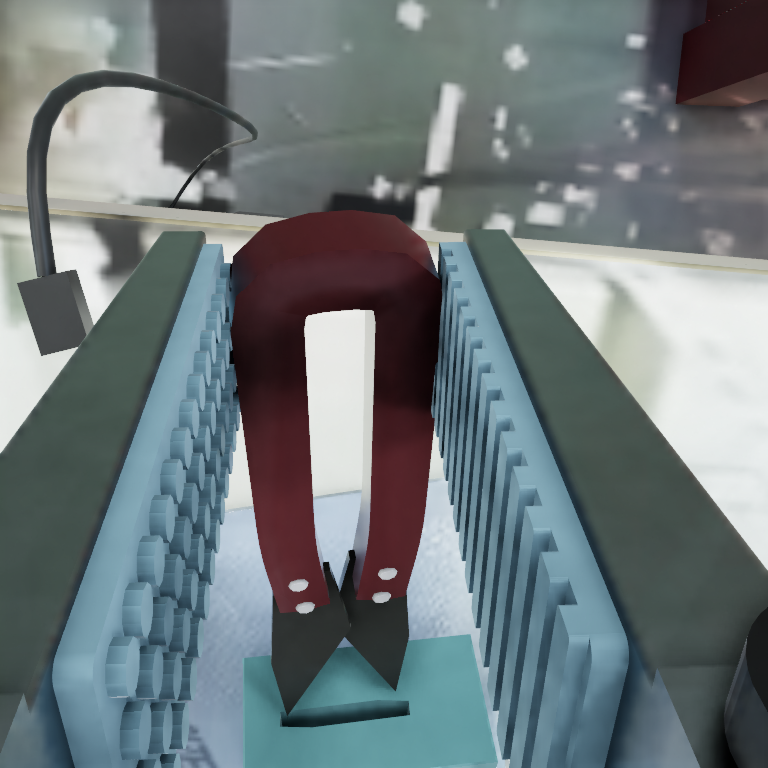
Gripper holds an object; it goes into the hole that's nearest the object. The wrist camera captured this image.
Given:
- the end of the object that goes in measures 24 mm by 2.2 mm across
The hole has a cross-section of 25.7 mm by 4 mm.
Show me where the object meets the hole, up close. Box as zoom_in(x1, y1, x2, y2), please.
zoom_in(170, 408, 530, 768)
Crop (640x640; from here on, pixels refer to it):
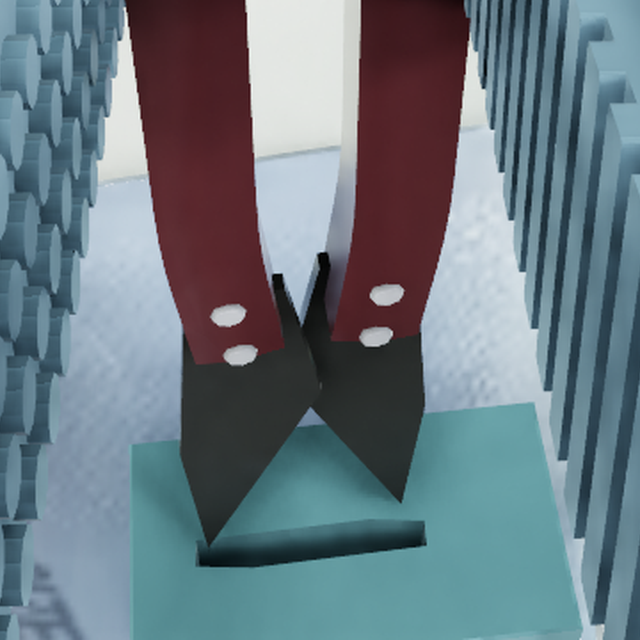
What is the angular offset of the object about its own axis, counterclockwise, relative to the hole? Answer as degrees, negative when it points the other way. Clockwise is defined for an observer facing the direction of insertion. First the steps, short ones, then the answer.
Across its leading end, its midline runs from (206, 542) to (401, 496)
Matched to the hole, that would run from (204, 529) to (403, 508)
So it's rolled about 7° counterclockwise
=> 7
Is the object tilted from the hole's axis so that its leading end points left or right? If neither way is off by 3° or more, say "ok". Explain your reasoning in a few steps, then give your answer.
Leading end at (305, 518)
50 mm back along its center line: (301, 268)
If it were straight, that would be at (298, 272)
The difference has a component of 2.8 px right
At about 11.31 px/mm, that's 2.8 / 11.31 = 0.2 mm
Its back end leans asin(0.2 / 50) = 0° that way
=> ok
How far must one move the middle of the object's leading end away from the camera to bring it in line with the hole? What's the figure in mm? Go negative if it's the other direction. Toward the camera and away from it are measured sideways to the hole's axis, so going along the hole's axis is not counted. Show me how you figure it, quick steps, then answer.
Leading end at (305, 518), hole at (311, 543)
Gap along the axis ≈ 0.2 mm
Pushed straight in, it lands at (305, 519)
Its miss has a component of 23.8 px away from the camera
Scale that way ≈ 8.78 px/mm
Offset = 23.8 / 8.78 = 2.7 mm
=> -2.7
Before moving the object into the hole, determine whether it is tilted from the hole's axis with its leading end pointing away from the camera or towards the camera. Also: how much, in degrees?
0°
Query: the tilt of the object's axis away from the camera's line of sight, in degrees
25
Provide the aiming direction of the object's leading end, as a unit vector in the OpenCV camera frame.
[-0.03, 0.71, 0.70]
